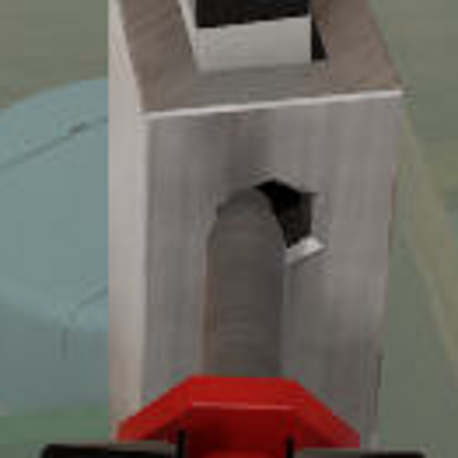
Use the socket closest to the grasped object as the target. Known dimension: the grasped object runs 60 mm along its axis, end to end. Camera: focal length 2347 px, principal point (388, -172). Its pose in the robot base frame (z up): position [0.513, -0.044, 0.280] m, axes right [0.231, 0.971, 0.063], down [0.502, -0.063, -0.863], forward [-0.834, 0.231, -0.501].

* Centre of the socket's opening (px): (269, 226)
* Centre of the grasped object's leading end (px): (247, 202)
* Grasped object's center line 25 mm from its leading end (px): (238, 440)
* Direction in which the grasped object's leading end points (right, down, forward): [-0.03, -0.51, 0.86]
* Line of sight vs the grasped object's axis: 40°
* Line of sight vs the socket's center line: 42°
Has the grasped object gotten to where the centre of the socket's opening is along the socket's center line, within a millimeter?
Yes
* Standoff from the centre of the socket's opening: 0.0009 m
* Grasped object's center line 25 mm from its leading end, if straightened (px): (314, 436)
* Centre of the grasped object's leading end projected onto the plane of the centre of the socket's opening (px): (245, 195)
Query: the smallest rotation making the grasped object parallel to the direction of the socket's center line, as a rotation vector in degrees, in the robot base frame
[0, 0, 12]
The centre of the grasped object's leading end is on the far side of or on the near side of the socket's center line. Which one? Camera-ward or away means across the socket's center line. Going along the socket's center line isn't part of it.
Near side
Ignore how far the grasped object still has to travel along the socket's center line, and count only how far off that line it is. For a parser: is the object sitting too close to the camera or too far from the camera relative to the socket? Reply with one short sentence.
It is too close to the camera.
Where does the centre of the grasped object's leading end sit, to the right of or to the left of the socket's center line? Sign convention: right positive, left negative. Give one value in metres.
-0.0012
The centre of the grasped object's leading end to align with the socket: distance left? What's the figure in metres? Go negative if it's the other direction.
-0.0012
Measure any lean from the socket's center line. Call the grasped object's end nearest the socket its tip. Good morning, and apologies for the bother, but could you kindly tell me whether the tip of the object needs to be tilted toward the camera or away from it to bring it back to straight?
Toward
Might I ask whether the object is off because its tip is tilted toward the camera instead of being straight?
No
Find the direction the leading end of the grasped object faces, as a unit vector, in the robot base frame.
[-0.98, 0.21, 0.00]
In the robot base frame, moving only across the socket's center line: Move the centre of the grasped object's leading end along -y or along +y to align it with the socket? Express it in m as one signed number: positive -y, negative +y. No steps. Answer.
-0.0021
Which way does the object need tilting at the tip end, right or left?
Left
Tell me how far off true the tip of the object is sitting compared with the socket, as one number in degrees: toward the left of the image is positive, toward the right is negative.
-12°
